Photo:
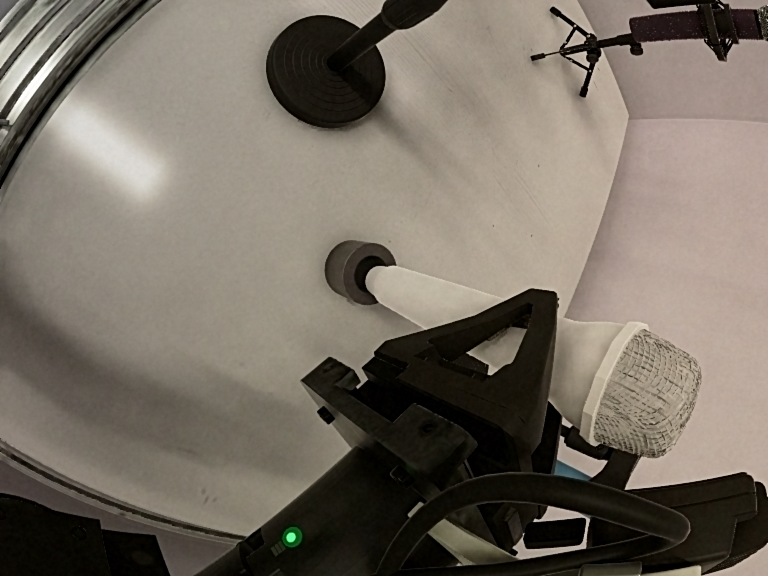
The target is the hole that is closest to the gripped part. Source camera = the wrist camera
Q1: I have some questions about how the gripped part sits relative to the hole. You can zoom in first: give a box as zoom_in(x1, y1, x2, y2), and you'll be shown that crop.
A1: zoom_in(310, 170, 480, 340)
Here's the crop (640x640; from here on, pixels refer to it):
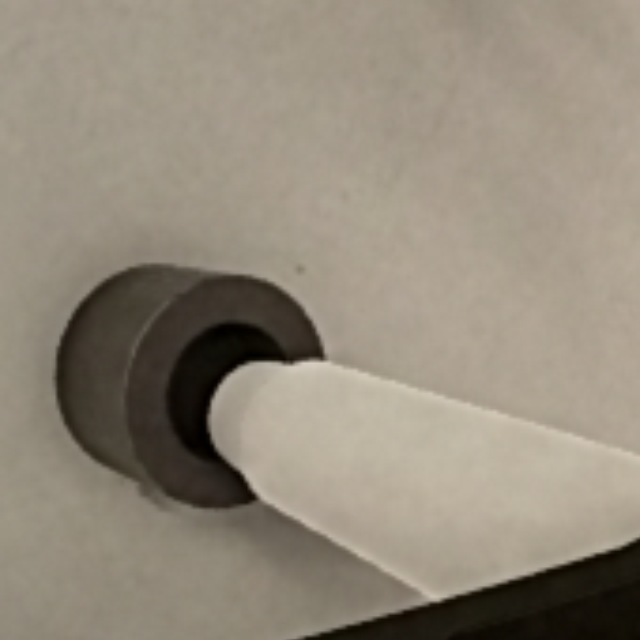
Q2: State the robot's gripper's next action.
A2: Swing the gripped part's tail end 3 degrees toward the top of the picture and 4 degrees to the far side, pivoting on its leading end. Shift the gripped part 3 mm toward the top of the picture and 6 mm to the near side. Then guide it straight in.
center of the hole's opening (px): [230, 393]
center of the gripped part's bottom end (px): [256, 414]
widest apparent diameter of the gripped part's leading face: 110 px
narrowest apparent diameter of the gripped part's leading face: 95 px
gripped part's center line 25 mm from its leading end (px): [312, 438]
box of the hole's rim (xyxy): [166, 322, 291, 464]
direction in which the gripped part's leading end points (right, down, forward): [-0.47, -0.21, 0.86]
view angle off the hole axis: 32 degrees
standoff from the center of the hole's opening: 4 mm
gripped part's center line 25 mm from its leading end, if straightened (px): [320, 435]
